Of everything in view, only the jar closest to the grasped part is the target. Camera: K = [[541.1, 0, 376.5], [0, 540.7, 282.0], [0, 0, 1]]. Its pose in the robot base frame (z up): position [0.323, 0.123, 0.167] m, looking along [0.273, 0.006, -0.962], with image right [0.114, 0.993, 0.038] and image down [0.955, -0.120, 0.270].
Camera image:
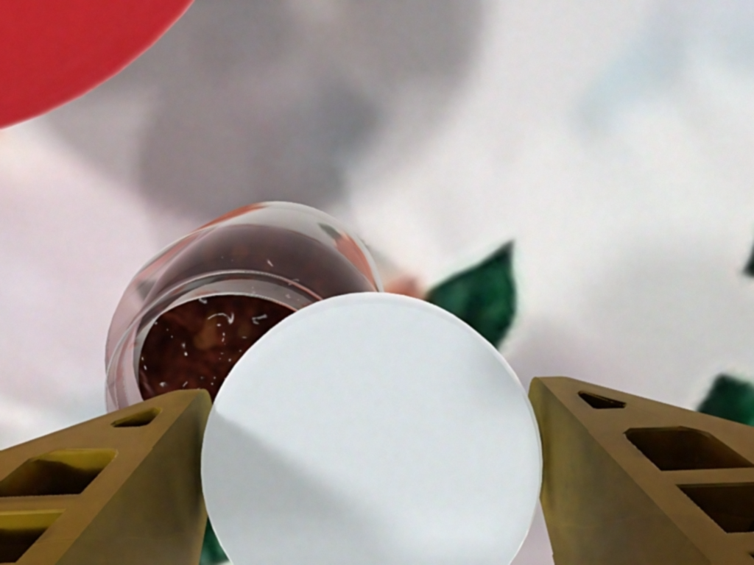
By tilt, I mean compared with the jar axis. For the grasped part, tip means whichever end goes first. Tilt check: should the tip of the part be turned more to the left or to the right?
left
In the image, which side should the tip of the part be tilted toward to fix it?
Left
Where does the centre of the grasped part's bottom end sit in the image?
(372,446)
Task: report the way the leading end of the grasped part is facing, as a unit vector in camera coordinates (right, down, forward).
[-0.02, -0.03, 1.00]
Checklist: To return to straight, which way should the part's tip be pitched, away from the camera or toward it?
The tip should be pitched 14° toward the camera.
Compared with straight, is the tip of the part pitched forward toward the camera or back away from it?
The tip is pitched back away from the camera.
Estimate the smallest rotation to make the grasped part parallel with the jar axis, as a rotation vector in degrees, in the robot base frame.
[0, 14, 0]
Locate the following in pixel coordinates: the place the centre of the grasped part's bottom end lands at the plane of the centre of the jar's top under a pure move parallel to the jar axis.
(370,419)
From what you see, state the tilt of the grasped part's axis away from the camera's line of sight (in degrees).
19 degrees
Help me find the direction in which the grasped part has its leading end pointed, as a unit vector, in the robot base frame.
[0.24, -0.01, -0.97]
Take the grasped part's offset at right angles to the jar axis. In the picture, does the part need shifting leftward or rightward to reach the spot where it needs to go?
It needs shifting leftward.
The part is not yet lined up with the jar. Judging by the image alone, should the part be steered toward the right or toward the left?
Toward the left
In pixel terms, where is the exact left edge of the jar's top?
(101,388)
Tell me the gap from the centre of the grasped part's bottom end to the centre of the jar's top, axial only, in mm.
9.6 mm
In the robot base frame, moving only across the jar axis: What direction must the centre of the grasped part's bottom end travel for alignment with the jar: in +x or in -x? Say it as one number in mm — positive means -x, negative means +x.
5.8
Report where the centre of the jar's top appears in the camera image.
(236,409)
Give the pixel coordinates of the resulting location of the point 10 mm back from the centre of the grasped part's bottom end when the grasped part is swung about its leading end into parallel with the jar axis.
(373,481)
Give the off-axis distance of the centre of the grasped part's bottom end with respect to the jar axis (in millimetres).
26.6 mm
